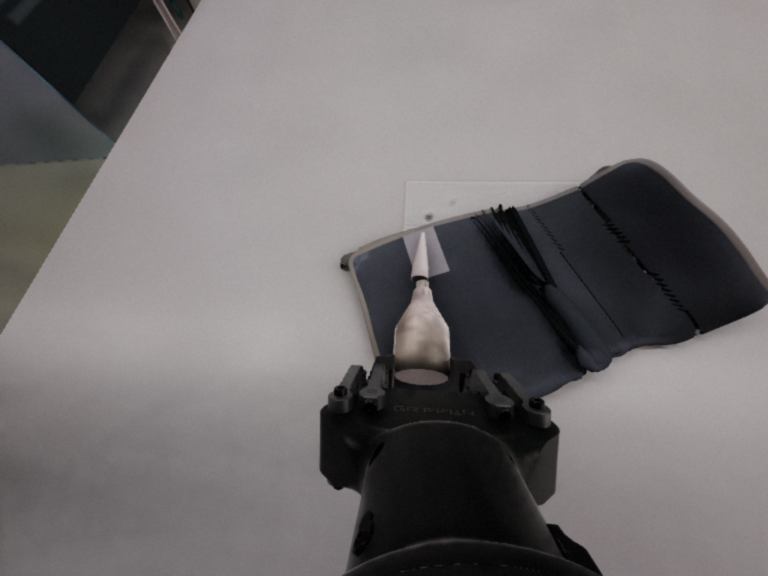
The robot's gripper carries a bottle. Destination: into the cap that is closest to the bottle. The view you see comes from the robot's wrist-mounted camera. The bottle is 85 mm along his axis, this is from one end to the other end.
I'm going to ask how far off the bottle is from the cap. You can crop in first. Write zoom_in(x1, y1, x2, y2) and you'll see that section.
zoom_in(390, 260, 490, 360)
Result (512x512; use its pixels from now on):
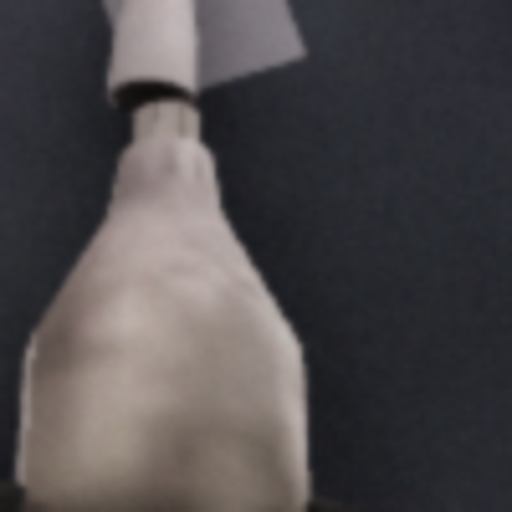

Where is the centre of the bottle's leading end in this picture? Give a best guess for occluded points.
(167, 119)

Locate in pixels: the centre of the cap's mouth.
(151, 98)

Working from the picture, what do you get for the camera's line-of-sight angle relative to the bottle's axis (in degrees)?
55 deg

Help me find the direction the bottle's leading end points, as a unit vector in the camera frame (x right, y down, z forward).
[0.09, -0.83, 0.55]

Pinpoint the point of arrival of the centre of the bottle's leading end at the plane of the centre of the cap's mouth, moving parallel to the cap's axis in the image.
(168, 106)

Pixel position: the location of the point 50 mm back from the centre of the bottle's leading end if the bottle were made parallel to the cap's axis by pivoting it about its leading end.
(147, 393)

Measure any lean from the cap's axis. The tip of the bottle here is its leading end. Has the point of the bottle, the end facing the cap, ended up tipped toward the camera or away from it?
Away from it
